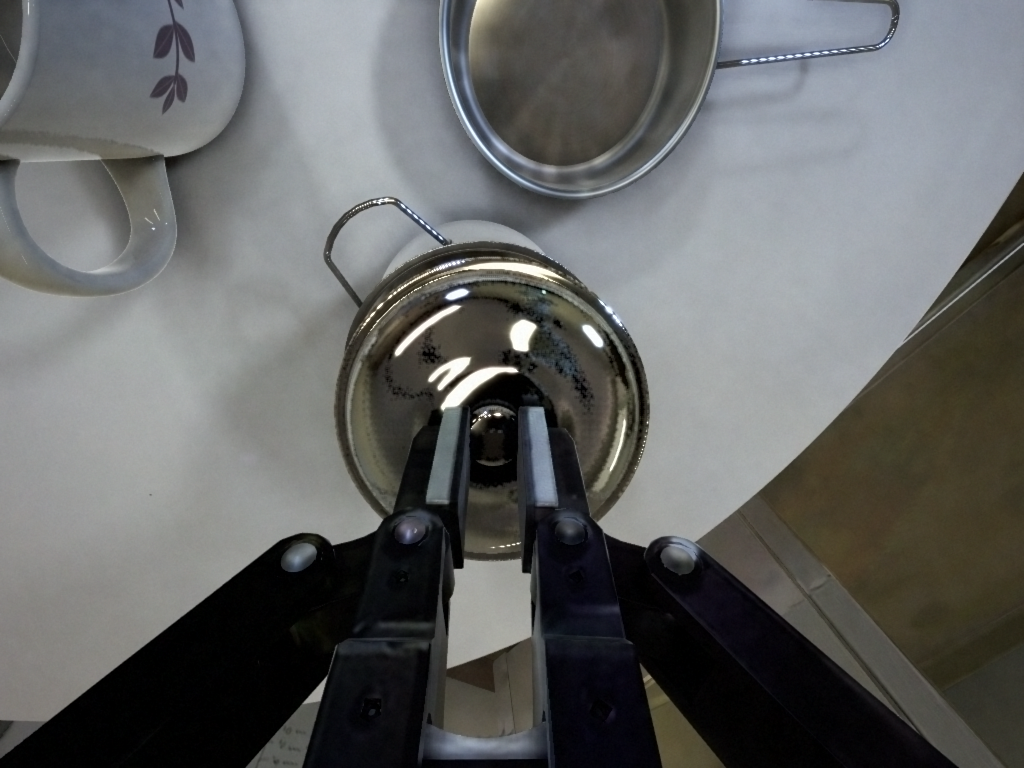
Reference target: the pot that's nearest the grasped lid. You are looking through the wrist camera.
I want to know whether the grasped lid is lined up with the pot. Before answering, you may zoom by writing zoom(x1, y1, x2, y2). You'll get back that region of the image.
zoom(190, 130, 760, 700)
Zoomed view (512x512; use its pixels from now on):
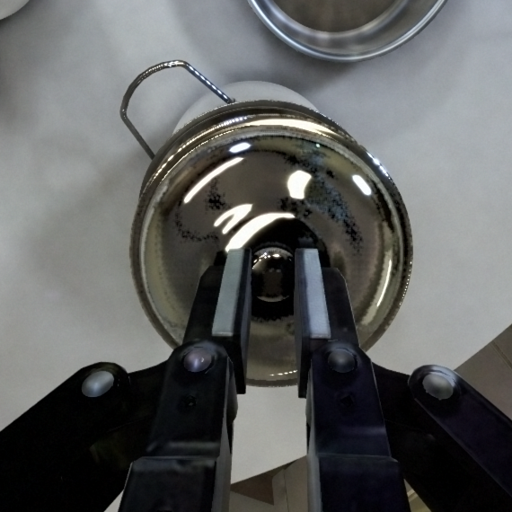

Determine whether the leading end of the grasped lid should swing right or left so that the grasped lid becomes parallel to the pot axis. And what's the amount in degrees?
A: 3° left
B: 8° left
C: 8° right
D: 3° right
A

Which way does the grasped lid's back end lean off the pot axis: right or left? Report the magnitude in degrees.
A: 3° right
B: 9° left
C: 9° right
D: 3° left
D

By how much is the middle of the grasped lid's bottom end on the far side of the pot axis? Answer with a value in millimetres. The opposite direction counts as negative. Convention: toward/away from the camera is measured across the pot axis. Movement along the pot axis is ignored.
0.3

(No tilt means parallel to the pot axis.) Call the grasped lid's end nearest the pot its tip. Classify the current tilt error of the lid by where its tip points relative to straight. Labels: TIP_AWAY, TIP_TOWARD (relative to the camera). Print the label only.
TIP_AWAY

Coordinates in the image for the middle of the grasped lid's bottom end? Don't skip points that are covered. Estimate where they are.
(272, 260)

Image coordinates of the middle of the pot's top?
(263, 223)

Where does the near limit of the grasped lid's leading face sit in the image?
(250, 115)

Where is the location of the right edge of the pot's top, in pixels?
(381, 203)

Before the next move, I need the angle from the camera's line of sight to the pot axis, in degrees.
27

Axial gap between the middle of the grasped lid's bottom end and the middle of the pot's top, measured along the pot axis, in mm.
26.7 mm

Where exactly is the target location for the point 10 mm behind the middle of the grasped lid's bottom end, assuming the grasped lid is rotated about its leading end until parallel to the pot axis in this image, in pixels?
(275, 276)

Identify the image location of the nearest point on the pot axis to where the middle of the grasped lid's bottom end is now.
(269, 259)

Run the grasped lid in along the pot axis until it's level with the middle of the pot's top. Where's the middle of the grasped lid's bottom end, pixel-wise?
(266, 224)

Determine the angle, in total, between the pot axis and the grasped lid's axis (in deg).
17
